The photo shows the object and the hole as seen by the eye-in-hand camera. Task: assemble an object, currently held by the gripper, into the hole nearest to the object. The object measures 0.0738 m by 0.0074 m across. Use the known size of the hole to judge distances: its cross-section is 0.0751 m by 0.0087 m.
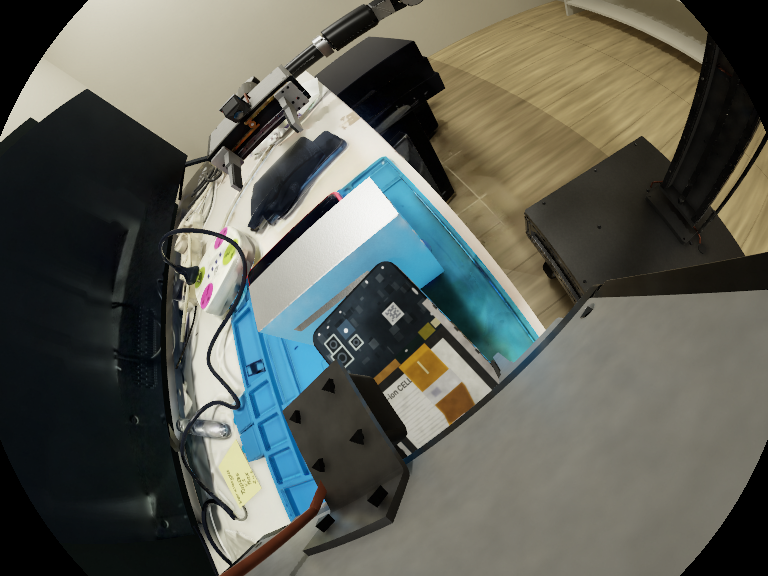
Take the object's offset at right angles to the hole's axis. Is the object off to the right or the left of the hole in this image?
The right
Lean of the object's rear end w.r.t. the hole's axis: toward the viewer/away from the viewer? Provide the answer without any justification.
Away
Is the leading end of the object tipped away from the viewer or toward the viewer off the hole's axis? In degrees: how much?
Toward, 10°
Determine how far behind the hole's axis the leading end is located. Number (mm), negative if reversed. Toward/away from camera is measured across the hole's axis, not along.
-25.1
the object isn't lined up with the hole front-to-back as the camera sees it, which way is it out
forward, toward the camera
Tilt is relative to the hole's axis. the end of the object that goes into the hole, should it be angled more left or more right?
right
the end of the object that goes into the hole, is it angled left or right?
left
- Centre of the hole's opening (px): (331, 303)
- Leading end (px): (346, 298)
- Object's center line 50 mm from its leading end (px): (399, 359)
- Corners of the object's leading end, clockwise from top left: (380, 259), (384, 262), (317, 333), (311, 333)
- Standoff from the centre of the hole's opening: 17.6 mm
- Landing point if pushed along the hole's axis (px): (337, 278)
